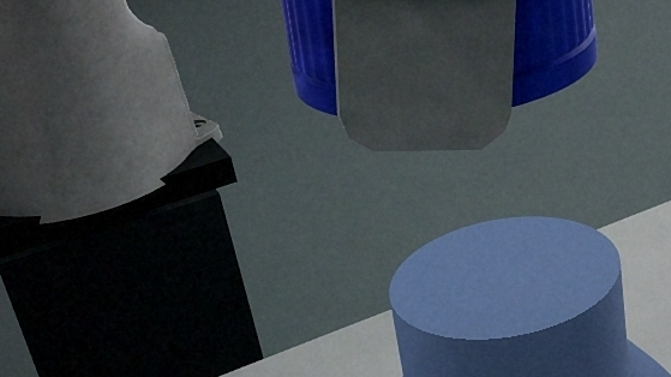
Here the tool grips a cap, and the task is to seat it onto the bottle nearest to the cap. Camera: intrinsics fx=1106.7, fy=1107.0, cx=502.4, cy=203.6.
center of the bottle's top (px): (505, 272)
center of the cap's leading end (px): (446, 67)
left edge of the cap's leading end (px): (294, 84)
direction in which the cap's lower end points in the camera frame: [0.09, 0.90, 0.43]
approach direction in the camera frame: [0.13, 0.89, 0.44]
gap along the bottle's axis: 32.3 mm
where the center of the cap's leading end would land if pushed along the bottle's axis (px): (479, 275)
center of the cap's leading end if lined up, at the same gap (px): (474, 63)

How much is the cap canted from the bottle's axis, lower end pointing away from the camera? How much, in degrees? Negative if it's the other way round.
-1

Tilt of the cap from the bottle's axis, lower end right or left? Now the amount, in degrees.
left, 2°

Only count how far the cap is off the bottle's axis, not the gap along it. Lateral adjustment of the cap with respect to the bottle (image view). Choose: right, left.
Right

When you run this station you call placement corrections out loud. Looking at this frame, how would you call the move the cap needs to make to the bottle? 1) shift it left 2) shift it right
2
